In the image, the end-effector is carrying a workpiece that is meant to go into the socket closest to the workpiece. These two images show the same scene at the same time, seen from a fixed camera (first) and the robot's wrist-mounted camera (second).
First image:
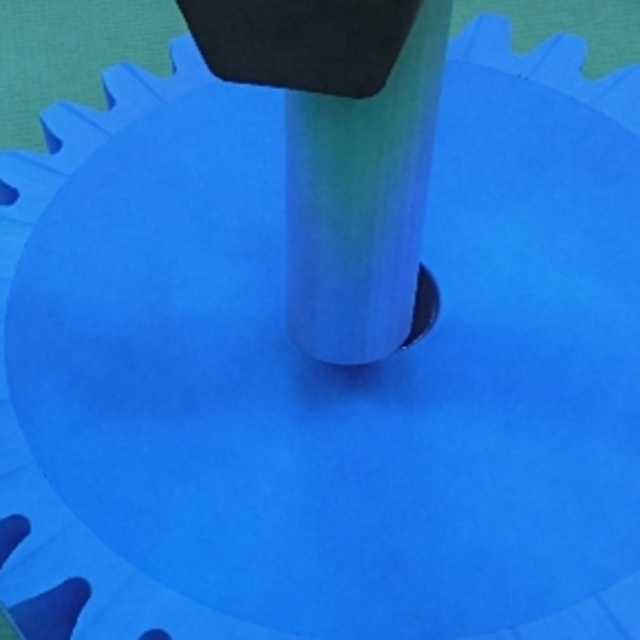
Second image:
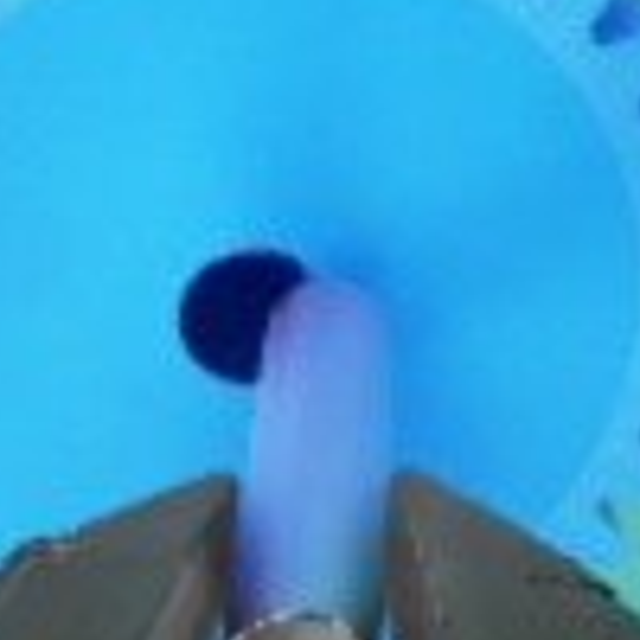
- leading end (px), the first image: [347, 323]
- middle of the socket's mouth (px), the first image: [367, 297]
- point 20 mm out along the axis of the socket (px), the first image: [385, 141]
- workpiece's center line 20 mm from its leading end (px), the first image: [359, 138]
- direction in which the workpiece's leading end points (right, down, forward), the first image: [0.07, 0.58, 0.81]
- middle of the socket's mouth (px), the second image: [253, 318]
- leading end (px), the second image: [329, 334]
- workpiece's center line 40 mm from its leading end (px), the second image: [307, 575]
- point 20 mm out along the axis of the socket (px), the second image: [264, 411]
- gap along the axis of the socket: 4.1 mm
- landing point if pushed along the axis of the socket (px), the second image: [326, 316]
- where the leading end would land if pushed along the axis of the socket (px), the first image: [345, 349]
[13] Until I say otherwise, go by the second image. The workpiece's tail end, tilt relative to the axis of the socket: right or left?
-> left
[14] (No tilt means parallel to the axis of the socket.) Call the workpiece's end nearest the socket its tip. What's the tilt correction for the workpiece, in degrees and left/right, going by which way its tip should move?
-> 8° left
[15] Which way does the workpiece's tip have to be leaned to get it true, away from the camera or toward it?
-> Away
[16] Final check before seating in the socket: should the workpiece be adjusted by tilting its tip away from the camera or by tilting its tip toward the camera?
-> It should be adjusted by tilting its tip 2° away from the camera.
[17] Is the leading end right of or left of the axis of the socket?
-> right
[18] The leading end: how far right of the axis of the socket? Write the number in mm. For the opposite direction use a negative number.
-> 7.1
